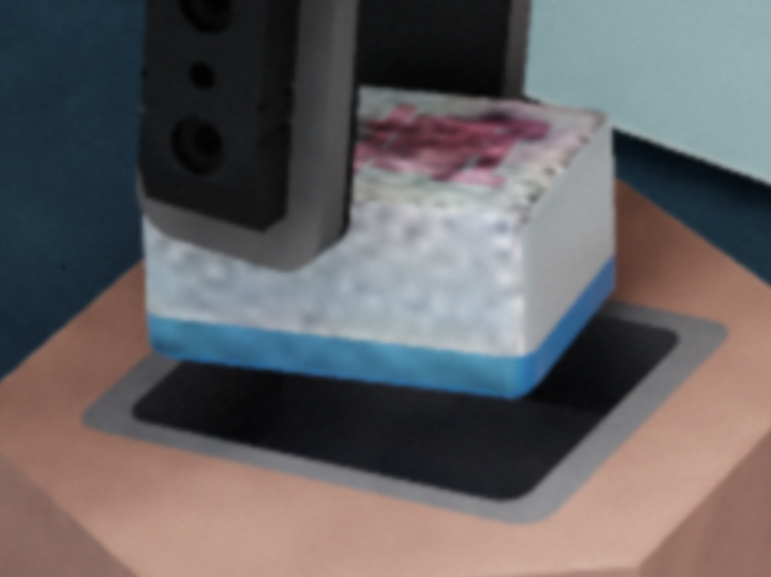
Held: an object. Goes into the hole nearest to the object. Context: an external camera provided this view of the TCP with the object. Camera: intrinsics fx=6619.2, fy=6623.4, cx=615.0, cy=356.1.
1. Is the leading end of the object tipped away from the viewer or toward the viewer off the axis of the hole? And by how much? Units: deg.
6 degrees toward
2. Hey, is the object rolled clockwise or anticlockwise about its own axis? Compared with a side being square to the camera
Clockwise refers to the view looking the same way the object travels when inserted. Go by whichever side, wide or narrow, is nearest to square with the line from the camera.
clockwise
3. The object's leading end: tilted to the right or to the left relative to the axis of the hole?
left
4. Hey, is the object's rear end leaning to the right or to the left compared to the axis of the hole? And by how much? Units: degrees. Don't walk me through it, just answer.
4 degrees right
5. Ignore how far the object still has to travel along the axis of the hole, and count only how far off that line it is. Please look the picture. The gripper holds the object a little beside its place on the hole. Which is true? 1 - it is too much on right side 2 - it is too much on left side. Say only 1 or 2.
2
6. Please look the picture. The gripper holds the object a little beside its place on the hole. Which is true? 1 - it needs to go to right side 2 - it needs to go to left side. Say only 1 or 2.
1
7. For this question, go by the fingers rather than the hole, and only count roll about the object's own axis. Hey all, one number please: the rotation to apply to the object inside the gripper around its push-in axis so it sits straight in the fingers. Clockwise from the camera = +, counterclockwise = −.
10°
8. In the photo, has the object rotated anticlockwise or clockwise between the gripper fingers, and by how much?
It has rotated 10° anticlockwise between the fingers.
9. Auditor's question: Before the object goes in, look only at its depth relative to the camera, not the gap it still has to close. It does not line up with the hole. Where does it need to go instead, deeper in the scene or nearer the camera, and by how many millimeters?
Nearer the camera, 4.3 mm
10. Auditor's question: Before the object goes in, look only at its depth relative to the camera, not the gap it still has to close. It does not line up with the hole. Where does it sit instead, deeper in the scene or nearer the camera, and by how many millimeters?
Deeper in the scene, 4.3 mm
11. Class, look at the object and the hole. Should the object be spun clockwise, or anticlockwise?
clockwise
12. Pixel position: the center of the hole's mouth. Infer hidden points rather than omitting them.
(405, 376)
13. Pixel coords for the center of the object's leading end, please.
(383, 324)
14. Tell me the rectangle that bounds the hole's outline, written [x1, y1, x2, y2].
[117, 255, 690, 505]
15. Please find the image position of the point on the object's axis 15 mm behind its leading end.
(379, 195)
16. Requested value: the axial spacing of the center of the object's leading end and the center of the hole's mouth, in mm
4.1
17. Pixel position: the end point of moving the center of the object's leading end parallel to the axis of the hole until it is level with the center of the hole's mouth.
(387, 357)
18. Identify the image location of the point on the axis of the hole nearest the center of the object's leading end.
(401, 342)
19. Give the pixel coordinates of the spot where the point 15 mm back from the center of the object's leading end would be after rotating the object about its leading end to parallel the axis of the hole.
(369, 202)
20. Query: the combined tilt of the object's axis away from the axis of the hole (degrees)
8
